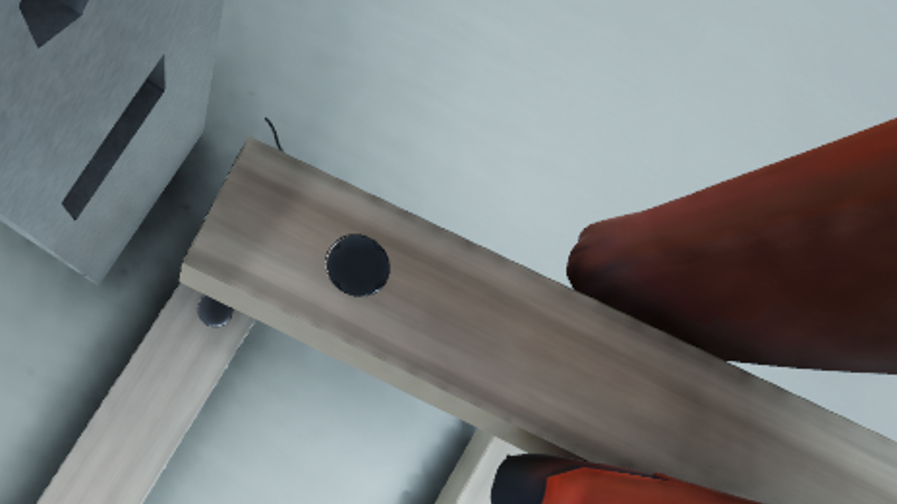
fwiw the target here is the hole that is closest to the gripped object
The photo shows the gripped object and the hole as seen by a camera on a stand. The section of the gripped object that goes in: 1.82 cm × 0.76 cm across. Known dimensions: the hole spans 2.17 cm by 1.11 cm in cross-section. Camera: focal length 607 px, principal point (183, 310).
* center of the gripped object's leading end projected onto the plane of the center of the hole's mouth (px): (110, 141)
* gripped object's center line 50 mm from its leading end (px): (597, 393)

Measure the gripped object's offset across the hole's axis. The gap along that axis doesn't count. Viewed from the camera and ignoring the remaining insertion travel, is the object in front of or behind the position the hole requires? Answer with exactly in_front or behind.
in_front

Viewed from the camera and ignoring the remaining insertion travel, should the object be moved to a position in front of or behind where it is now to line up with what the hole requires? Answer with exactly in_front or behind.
behind

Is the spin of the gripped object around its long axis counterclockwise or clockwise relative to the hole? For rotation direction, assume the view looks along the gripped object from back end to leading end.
clockwise

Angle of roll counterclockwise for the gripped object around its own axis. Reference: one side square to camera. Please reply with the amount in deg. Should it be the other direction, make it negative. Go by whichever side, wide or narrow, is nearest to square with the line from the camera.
-23.6
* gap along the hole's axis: 14.9 mm
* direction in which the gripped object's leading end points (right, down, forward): [-0.90, -0.44, 0.05]
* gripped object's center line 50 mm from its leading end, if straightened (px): (556, 439)
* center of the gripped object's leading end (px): (212, 209)

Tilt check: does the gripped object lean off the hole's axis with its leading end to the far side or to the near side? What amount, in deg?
far side, 1.4°
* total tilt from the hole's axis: 8.2°
